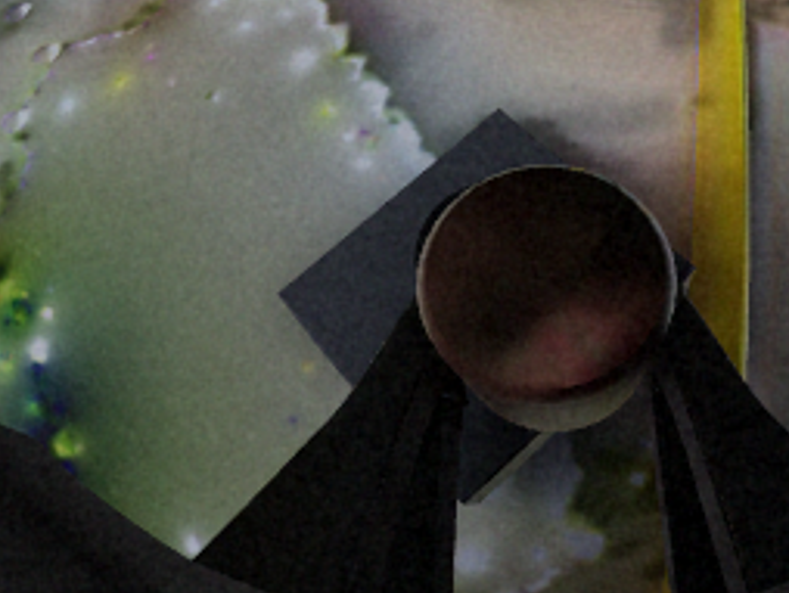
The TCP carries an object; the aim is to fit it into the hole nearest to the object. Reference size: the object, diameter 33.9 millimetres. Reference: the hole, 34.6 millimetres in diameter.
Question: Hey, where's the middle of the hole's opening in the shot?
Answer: [498, 255]
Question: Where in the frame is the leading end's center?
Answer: [554, 340]
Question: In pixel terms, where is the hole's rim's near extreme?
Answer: [521, 335]
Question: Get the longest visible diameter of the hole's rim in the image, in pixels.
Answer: 172
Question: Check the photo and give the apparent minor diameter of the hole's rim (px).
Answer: 157
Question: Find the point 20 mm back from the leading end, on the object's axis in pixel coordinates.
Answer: [550, 311]
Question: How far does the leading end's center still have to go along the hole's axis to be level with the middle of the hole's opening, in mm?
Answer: 7.4 mm
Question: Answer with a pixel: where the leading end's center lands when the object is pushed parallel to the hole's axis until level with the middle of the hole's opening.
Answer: [555, 348]
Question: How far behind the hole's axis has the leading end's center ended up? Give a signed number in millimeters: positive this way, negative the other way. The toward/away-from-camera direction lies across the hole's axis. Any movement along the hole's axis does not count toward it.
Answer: -21.9
